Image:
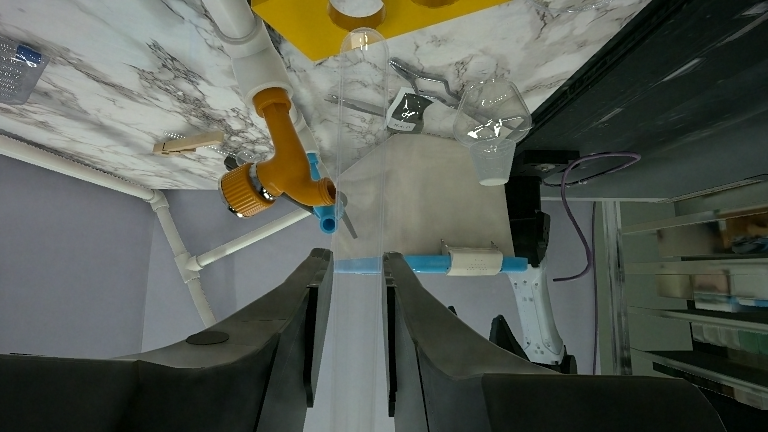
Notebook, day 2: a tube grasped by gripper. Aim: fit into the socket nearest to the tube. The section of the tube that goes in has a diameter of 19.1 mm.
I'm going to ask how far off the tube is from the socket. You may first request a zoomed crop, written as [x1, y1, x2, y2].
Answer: [260, 0, 480, 220]
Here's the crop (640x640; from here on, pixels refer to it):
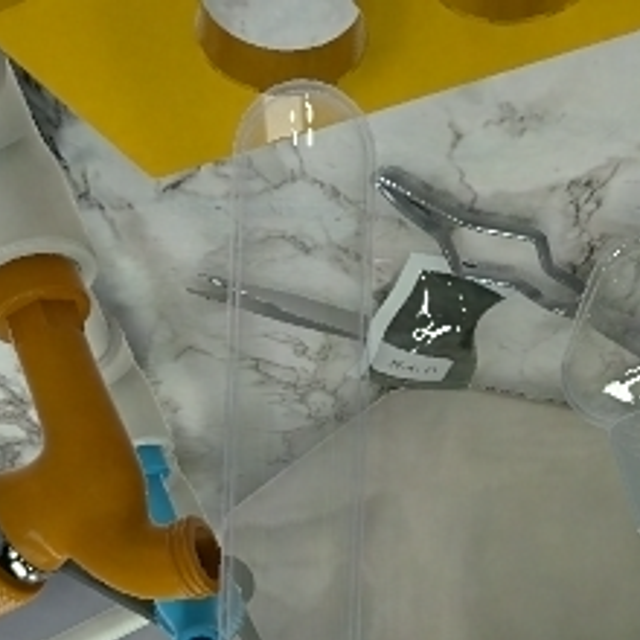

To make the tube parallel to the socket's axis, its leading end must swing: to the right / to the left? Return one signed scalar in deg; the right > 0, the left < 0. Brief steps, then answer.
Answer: Leading end at (307, 86)
50 mm back along its center line: (295, 461)
If it were straight, that would be at (304, 443)
The difference has a component of 8.2 px to the left
At about 7.55 px/mm, that's 8.2 / 7.55 = 1.1 mm
Its back end leans asin(1.1 / 50) = 1° that way, so its leading end points to the right
=> -1

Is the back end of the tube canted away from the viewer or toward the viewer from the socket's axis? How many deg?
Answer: 13 deg away

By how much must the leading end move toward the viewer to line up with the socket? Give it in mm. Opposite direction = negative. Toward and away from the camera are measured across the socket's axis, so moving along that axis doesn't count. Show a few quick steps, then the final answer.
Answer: Leading end at (307, 86), socket at (281, 37)
Gap along the axis ≈ 3.4 mm
Pushed straight in, it lands at (308, 63)
Its miss has a component of 24.7 px away from the viewer
Scale that way ≈ 5.32 px/mm
Offset = 24.7 / 5.32 = 4.6 mm
=> 4.6
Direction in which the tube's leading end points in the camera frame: [0.04, -1.00, -0.07]
